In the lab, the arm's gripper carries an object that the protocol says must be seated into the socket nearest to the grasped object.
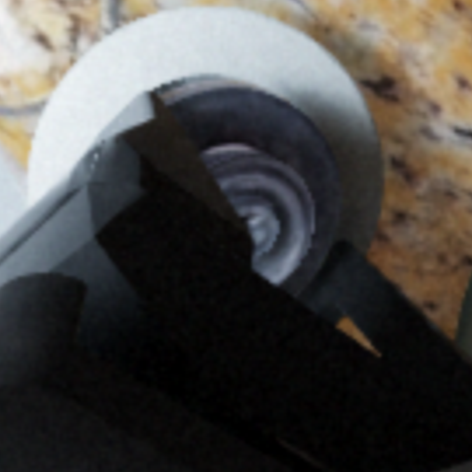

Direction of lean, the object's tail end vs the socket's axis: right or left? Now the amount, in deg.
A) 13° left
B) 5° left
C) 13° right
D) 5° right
C
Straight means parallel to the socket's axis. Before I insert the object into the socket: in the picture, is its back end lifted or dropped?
Dropped
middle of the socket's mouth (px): (209, 187)
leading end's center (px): (217, 204)
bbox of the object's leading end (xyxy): [93, 79, 331, 321]
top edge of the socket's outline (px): (209, 74)
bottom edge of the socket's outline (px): (208, 296)
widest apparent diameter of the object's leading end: 251 px
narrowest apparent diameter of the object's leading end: 229 px
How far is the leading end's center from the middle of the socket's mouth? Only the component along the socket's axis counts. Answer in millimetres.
Hard to tell when looking along the axis: probably 15 to 37 mm. A side view would settle it.
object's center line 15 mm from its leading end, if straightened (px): (224, 218)
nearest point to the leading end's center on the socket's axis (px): (218, 205)
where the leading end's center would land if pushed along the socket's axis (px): (207, 186)
